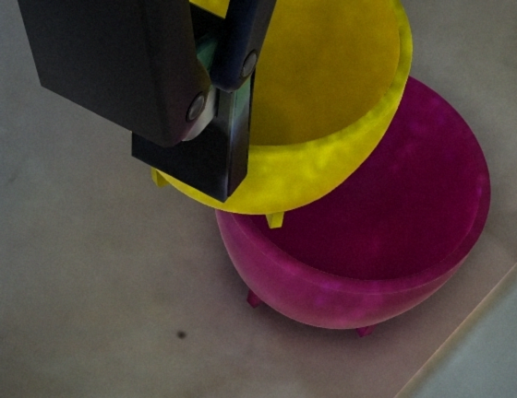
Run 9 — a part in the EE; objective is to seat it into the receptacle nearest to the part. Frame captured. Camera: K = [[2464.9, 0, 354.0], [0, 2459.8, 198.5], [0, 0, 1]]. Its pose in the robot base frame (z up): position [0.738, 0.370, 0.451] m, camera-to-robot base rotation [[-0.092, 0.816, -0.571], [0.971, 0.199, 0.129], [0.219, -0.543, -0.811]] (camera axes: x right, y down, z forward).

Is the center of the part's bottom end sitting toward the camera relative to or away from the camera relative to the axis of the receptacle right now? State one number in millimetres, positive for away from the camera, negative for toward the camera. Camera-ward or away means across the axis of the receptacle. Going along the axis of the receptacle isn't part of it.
-10
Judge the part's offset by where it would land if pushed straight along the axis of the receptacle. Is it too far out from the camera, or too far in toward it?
Too far in toward the camera, 10 mm.
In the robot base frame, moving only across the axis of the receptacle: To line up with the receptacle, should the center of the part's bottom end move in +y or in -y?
+y
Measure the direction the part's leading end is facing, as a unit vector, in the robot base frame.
[0.04, 0.13, -0.99]
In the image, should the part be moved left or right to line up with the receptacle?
Right
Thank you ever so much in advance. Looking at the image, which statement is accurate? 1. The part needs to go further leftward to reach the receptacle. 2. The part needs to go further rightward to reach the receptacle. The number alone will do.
2
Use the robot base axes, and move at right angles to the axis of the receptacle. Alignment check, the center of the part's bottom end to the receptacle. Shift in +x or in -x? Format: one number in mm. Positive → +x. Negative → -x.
-6
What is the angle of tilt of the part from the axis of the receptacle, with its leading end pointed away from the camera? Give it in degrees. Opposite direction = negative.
-1
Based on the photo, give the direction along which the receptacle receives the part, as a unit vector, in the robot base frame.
[0.00, 0.00, -1.00]
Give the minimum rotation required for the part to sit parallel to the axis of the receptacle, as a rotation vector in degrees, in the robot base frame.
[-7, 2, 0]
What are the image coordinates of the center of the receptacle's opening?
x=356, y=169
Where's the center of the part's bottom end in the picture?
x=249, y=142
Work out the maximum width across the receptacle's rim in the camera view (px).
259 px
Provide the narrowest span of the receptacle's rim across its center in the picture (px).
206 px
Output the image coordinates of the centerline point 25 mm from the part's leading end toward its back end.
x=257, y=65
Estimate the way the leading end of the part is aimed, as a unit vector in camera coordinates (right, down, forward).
[-0.10, 0.59, 0.80]
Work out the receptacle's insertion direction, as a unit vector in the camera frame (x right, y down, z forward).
[-0.22, 0.54, 0.81]
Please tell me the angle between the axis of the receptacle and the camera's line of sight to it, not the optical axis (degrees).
37 degrees
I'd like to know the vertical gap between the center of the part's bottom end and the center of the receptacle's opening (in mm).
10 mm
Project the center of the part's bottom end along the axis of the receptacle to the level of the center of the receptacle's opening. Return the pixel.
x=240, y=169
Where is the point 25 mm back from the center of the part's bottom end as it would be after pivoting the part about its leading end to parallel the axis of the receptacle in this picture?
x=273, y=71
